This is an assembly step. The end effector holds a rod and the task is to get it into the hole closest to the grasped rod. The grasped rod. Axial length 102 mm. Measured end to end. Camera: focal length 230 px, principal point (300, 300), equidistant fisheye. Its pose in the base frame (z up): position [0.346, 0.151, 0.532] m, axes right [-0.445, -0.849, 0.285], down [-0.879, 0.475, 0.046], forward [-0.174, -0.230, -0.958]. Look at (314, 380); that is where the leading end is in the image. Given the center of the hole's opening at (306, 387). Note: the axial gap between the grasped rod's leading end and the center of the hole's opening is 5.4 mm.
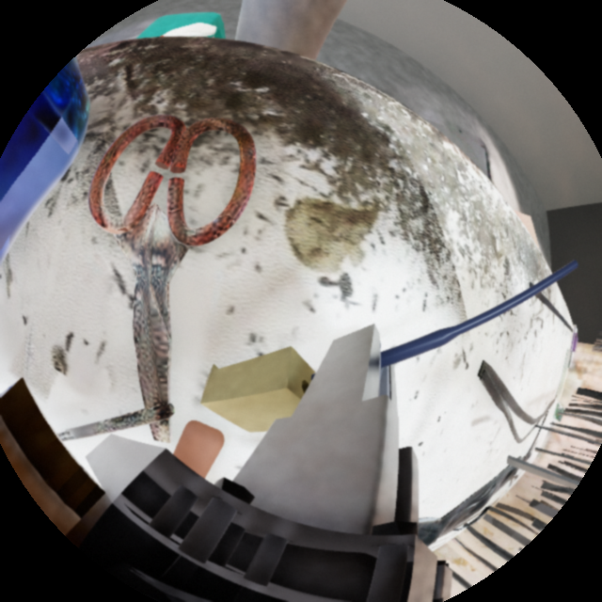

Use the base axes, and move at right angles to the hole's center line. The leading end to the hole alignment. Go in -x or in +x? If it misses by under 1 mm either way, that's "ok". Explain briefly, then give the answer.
Move down in the image ≈ 2.1 mm, along [-0.84, 0.31, 0.45]
Move away from the camera ≈ 2.2 mm, along [-0.54, -0.48, -0.69]
x: 2.1 × -0.84 + 2.2 × -0.54 = -3.0 mm
=> -x
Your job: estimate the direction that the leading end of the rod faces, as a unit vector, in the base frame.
[-0.07, 0.76, -0.64]
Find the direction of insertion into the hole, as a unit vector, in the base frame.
[0.00, 0.82, -0.57]
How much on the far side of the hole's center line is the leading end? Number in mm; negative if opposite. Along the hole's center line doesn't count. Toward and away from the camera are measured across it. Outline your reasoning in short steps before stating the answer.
Leading end at (314, 380), hole at (306, 387)
Gap along the axis ≈ 5.4 mm
Pushed straight in, it lands at (302, 383)
Its miss has a component of 2.7 px toward the camera
Scale that way ≈ 1.21 px/mm
Offset = 2.7 / 1.21 = 2.2 mm
=> -2.2
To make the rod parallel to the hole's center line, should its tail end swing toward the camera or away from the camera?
Away
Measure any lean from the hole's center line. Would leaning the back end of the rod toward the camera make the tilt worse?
Yes
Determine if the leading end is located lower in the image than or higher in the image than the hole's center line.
Higher
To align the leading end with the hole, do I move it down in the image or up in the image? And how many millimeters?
2.1 mm down
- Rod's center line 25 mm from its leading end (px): (380, 360)
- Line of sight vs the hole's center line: 63 degrees
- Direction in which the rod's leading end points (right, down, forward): [-0.80, 0.39, 0.45]
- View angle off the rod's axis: 59 degrees
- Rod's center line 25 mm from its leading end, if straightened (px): (381, 360)
